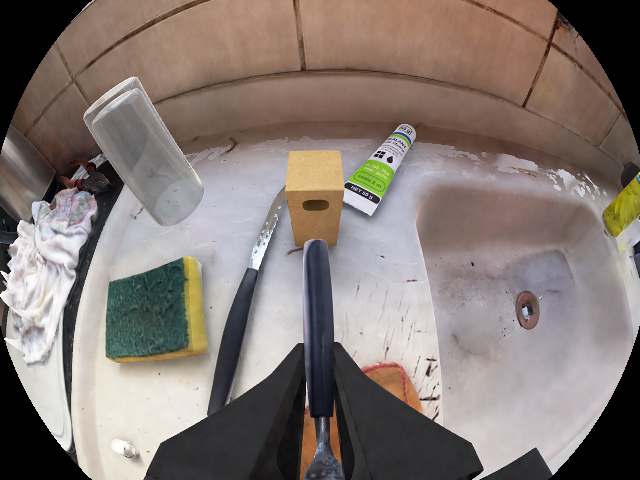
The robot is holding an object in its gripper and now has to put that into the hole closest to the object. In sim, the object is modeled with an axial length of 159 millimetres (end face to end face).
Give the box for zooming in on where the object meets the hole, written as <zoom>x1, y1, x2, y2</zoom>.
<zoom>230, 140, 400, 310</zoom>
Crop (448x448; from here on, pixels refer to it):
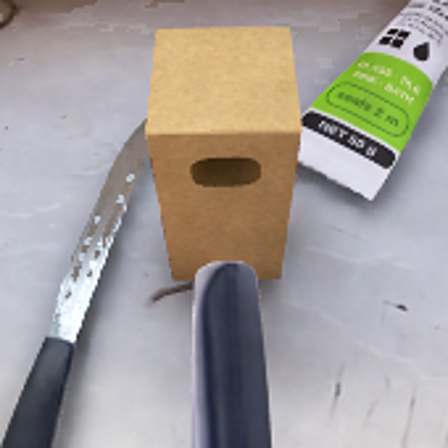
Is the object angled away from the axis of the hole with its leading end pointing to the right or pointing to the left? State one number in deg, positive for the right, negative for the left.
-1
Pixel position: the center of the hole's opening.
x=225, y=172
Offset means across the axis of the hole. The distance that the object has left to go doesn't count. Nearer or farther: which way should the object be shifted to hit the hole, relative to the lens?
Farther
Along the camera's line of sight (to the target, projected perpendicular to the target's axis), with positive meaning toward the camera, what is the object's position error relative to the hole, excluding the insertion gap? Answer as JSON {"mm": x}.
{"mm": 1.9}
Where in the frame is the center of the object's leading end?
x=225, y=265
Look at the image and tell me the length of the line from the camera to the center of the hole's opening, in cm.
13.6 cm
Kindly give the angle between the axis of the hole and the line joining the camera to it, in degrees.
53 deg
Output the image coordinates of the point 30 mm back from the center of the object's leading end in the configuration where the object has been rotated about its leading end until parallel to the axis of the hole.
x=227, y=411
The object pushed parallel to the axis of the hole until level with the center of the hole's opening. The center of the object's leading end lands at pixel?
x=224, y=167
